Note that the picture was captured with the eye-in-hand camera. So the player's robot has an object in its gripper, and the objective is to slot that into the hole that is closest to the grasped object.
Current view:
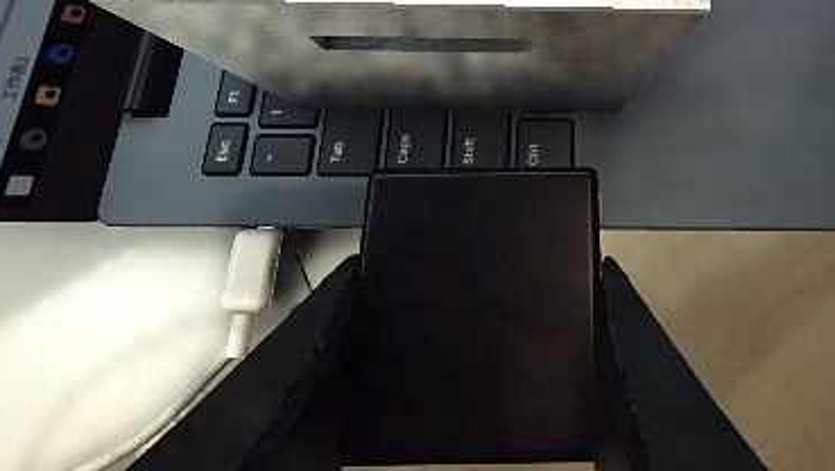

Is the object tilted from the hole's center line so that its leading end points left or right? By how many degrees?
0°
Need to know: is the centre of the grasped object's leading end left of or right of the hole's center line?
right
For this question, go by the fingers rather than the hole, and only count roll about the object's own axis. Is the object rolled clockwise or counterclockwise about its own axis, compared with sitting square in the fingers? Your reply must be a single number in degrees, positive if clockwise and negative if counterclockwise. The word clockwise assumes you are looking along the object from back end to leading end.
-1
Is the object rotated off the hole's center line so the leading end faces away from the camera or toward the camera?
away
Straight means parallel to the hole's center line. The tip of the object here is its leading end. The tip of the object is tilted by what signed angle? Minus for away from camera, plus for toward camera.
-3°
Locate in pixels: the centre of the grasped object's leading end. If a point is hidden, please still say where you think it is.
(486, 169)
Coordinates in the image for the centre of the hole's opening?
(425, 44)
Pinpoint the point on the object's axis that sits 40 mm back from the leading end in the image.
(472, 457)
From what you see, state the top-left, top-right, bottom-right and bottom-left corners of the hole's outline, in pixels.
(306, 35), (533, 39), (532, 53), (323, 50)
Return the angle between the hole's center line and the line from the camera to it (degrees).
75°
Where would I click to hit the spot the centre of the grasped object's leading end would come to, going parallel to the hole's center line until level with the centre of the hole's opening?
(491, 47)
